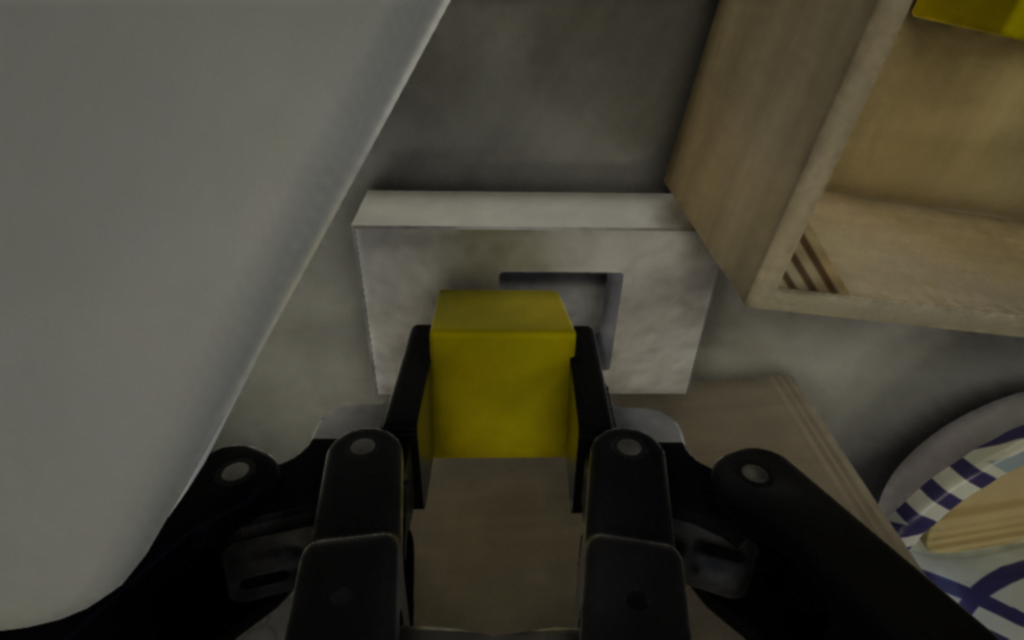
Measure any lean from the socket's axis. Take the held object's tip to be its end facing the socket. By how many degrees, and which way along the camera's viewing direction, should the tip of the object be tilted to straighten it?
14° toward the camera
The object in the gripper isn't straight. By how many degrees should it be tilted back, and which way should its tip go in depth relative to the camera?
14°, tip toward the camera
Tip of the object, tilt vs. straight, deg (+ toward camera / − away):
-14°
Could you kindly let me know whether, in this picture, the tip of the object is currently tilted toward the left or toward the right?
The tip is tilted toward the left.
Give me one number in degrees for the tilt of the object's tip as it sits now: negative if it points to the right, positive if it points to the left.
+3°
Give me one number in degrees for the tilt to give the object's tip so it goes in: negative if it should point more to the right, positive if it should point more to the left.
-3°
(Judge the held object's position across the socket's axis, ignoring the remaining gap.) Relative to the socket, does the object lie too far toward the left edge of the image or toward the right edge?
It lies too far toward the left edge.
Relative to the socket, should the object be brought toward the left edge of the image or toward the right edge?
It should be brought toward the right edge.
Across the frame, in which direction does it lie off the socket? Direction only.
left
